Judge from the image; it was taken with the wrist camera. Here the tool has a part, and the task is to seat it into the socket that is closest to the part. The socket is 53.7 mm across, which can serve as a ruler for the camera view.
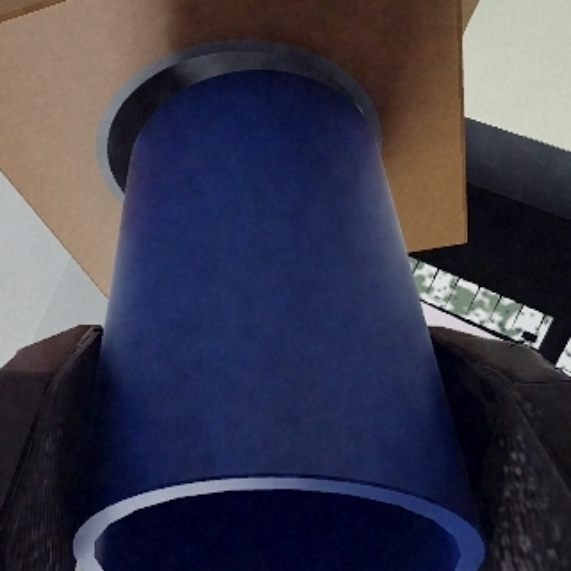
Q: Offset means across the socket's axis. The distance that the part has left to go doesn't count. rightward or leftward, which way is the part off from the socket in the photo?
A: rightward
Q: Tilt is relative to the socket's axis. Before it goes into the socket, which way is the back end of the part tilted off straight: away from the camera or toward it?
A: The back end is tilted 7.0° toward the camera.
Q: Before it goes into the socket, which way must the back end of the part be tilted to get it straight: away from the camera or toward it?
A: The back end must be tilted 7.0° away from the camera.
